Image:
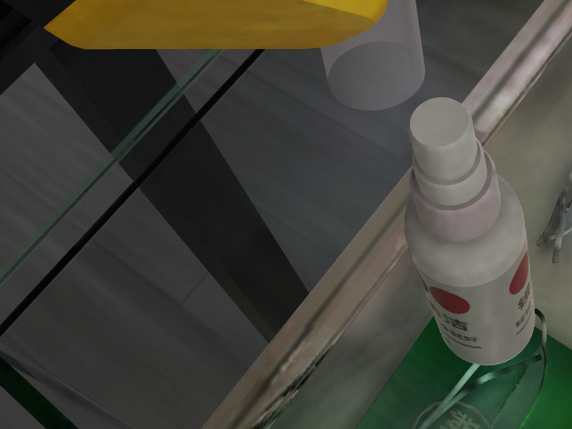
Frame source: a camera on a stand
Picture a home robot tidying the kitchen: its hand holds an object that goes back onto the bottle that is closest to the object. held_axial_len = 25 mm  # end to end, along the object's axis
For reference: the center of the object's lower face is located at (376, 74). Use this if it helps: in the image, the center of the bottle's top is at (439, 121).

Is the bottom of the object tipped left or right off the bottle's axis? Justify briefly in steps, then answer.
Bottom at (376, 74)
10 mm back along its center line: (368, 29)
If it were straight, that would be at (365, 37)
The difference has a component of 4.7 px right
At about 6.33 px/mm, that's 4.7 / 6.33 = 0.7 mm
Its tail end leans asin(0.7 / 10) = 4° that way, so its bottom points left
Final answer: left
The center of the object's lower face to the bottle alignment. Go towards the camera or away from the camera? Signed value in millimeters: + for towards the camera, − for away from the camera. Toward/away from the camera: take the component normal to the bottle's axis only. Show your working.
Bottom at (376, 74), bottle at (439, 121)
Gap along the axis ≈ 25.9 mm
Pushed straight on, it lands at (400, 154)
Its miss has a component of 22.4 px towards the camera
Scale that way ≈ 4.33 px/mm
Offset = 22.4 / 4.33 = 5.2 mm
Final answer: -5.2
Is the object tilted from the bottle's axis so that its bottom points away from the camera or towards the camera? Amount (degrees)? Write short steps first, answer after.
Bottom at (376, 74)
10 mm back along its center line: (368, 29)
If it were straight, that would be at (365, 37)
The difference has a component of 7.0 px away from the camera
At about 4.85 px/mm, that's 7.0 / 4.85 = 1.4 mm
Its tail end leans asin(1.4 / 10) = 8° that way, so its bottom points towards the camera
Final answer: towards, 8°
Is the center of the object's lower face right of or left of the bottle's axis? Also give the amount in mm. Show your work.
Bottom at (376, 74), bottle at (439, 121)
Gap along the axis ≈ 25.9 mm
Pushed straight on, it lands at (400, 154)
Its miss has a component of 46.1 px left
Scale that way ≈ 5.18 px/mm
Offset = 46.1 / 5.18 = 8.9 mm
Final answer: left, 8.9 mm
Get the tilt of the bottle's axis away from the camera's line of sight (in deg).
34°
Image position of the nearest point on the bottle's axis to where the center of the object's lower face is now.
(421, 37)
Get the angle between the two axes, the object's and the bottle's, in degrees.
9°
